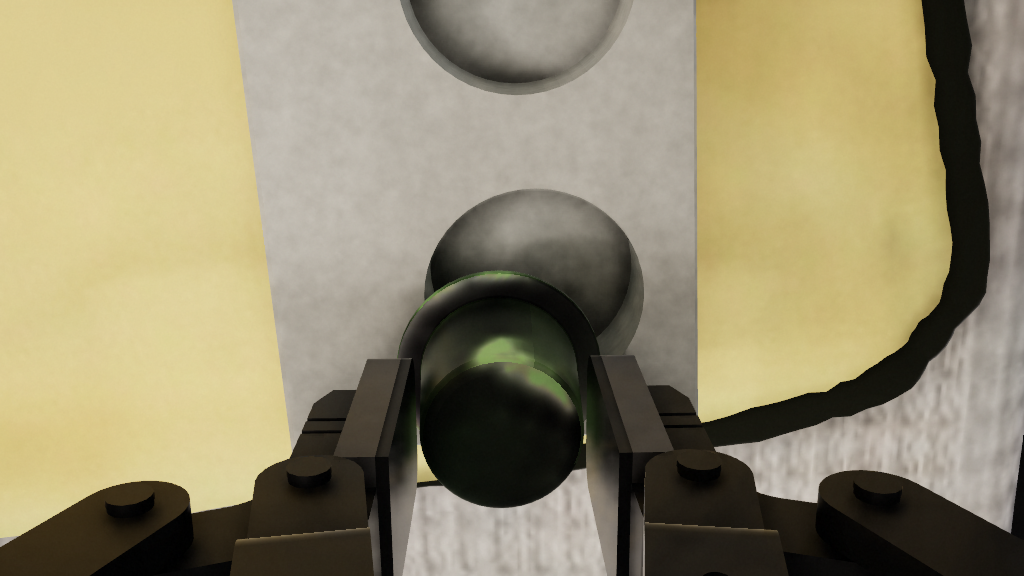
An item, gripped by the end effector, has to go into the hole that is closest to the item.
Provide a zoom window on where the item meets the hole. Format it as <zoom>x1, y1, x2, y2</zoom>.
<zoom>240, 46, 770, 576</zoom>
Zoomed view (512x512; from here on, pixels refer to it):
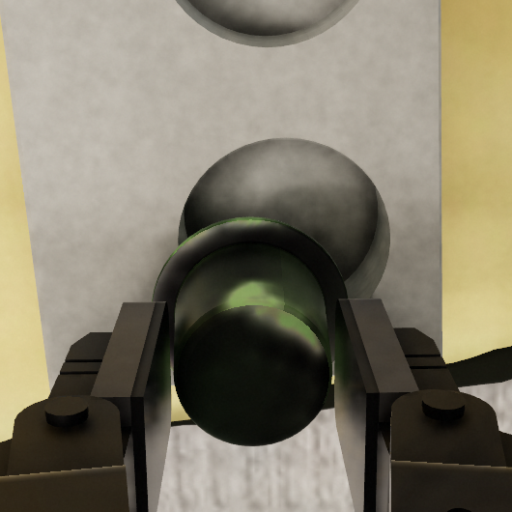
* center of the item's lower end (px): (250, 311)
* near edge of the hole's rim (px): (279, 137)
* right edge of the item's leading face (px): (348, 305)
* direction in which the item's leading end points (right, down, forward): [-0.03, -0.27, 0.96]
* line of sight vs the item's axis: 20°
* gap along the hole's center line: 1.1 mm
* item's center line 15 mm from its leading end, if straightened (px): (250, 345)
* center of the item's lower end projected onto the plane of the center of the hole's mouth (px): (250, 308)
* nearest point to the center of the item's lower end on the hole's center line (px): (284, 244)

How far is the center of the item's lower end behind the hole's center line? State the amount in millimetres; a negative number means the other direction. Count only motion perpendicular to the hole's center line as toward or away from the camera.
+11.9

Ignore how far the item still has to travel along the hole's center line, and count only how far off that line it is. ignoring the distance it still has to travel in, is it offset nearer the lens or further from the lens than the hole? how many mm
further from the lens, 11.9 mm

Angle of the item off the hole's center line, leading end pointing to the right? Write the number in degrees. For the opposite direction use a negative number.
-1

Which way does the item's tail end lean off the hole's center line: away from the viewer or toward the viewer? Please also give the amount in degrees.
1° toward
